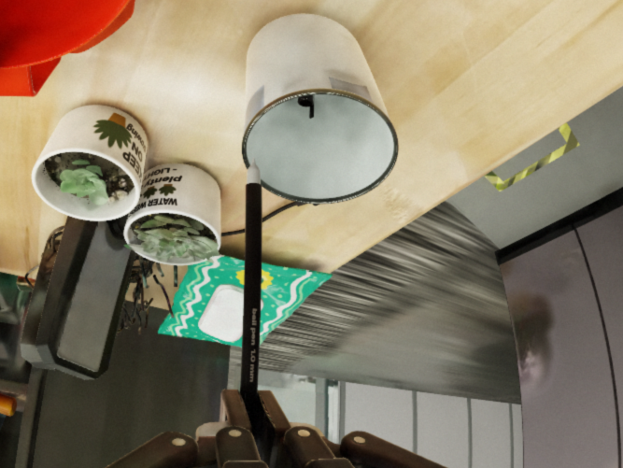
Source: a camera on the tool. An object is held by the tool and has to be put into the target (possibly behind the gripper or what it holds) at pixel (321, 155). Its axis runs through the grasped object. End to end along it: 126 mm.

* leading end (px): (253, 157)
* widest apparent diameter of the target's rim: 149 px
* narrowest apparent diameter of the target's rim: 107 px
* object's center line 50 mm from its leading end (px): (253, 260)
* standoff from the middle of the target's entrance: 0.3 cm
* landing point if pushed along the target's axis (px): (253, 153)

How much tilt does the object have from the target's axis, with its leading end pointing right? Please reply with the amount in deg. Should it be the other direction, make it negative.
1

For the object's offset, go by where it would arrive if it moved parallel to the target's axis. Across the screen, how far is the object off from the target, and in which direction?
31 mm to the left

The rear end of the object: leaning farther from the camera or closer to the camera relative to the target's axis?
farther

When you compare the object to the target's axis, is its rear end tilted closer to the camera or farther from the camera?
farther
